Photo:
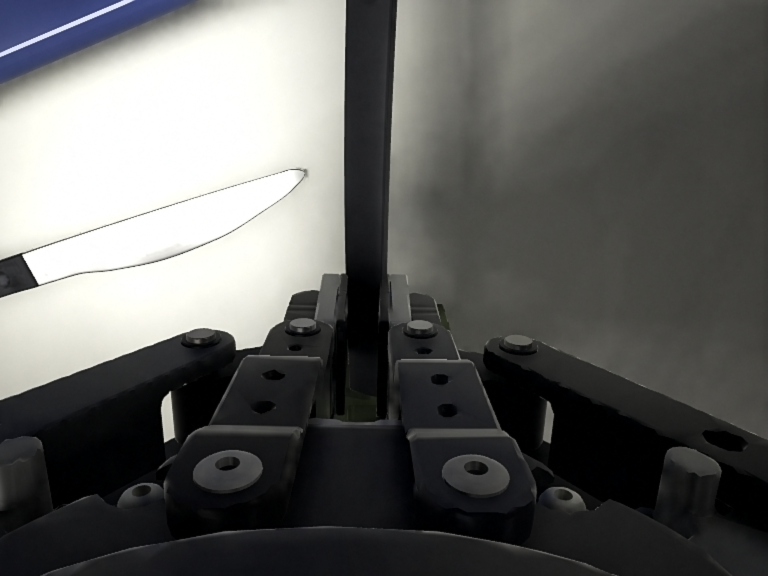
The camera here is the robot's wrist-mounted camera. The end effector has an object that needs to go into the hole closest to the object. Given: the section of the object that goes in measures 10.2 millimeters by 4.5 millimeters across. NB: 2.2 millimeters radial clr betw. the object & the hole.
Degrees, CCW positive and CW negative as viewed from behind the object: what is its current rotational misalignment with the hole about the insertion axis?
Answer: -27°

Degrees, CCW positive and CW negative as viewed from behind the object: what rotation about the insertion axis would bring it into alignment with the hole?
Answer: 27°

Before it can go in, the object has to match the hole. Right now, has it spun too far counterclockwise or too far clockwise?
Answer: clockwise

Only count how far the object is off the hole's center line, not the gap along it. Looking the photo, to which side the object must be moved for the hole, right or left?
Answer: Right

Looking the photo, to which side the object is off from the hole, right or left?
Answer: Left

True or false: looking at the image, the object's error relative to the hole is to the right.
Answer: False

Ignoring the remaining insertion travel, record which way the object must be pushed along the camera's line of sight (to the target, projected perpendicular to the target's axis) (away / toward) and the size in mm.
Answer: Toward, 7 mm

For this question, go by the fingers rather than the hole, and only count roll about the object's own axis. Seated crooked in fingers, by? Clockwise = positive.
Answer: +26°
